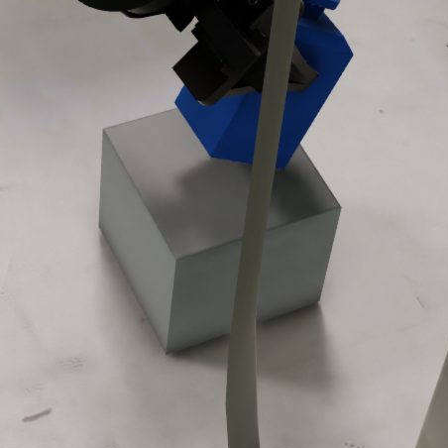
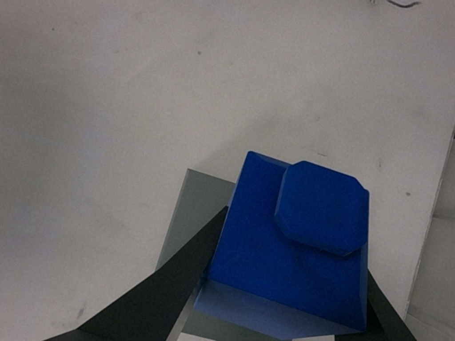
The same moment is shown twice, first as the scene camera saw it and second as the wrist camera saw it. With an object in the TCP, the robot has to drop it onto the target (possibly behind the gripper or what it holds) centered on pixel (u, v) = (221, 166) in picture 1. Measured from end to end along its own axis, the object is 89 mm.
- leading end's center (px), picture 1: x=228, y=136
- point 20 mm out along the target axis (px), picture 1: x=224, y=140
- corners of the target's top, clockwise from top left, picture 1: x=102, y=127, x=261, y=82, x=342, y=206, x=175, y=260
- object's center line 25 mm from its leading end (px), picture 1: x=252, y=95
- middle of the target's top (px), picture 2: x=238, y=264
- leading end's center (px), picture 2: x=249, y=276
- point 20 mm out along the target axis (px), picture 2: x=245, y=275
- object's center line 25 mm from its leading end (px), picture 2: x=262, y=264
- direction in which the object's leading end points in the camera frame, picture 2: [-0.16, 0.52, 0.84]
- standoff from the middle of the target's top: 23.5 mm
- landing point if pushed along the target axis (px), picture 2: x=241, y=263
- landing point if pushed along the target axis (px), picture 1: x=224, y=167
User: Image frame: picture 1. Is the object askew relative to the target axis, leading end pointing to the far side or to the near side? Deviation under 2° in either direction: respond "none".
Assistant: near side
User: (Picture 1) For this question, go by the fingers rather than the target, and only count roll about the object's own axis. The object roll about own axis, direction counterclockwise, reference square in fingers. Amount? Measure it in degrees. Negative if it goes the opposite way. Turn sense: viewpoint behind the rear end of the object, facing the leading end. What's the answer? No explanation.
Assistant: -1
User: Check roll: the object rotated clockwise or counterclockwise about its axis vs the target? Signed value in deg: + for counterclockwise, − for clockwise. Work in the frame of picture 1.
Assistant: -4
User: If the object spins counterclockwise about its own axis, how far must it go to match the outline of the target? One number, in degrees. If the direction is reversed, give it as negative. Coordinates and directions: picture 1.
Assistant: 4
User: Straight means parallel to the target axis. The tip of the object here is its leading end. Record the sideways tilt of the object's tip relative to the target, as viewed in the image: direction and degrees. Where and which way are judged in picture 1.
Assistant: Left, 20°
